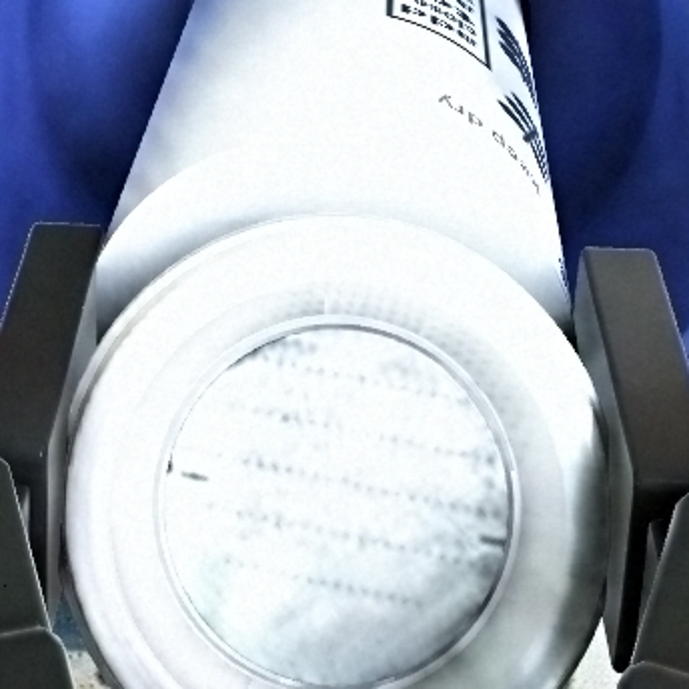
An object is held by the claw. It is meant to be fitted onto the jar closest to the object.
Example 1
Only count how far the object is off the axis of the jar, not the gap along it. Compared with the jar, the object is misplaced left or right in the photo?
Right
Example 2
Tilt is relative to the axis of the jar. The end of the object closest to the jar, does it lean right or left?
It leans left.
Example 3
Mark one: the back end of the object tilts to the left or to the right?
right
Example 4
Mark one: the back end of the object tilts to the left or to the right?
right
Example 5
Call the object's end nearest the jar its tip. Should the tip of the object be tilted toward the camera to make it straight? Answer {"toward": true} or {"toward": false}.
{"toward": true}
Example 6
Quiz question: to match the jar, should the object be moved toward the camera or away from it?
Toward it
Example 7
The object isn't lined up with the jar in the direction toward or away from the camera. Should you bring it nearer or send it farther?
Nearer
